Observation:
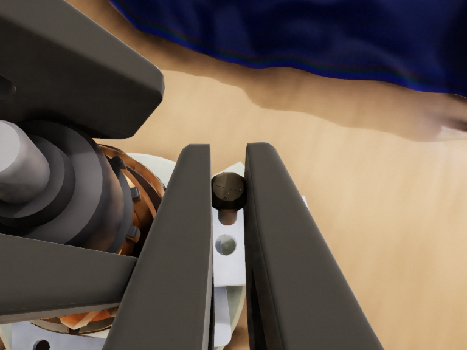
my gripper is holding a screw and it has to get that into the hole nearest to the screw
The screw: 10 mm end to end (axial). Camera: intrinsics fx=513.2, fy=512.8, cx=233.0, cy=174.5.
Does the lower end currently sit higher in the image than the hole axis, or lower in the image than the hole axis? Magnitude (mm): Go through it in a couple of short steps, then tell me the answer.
Lower end at (227, 218), hole at (225, 244)
Gap along the axis ≈ 27.3 mm
Pushed straight in, it lands at (223, 253)
Its miss has a component of 8.4 px down in the image
Scale that way ≈ 5.07 px/mm
Offset = 8.4 / 5.07 = 1.7 mm
Answer: lower, 1.7 mm
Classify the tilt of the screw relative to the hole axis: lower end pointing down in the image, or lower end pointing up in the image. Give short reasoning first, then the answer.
Lower end at (227, 218)
10 mm back along its center line: (228, 186)
If it were straight, that would be at (229, 198)
The difference has a component of 12.0 px up in the image
At about 7.51 px/mm, that's 12.0 / 7.51 = 1.6 mm
Its back end leans asin(1.6 / 10) = 9° that way, so its lower end points down in the image
Answer: down
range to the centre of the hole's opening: 10.2 cm
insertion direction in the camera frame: [-0.04, 0.33, 0.94]
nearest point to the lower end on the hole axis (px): (230, 207)
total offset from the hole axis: 1.7 mm
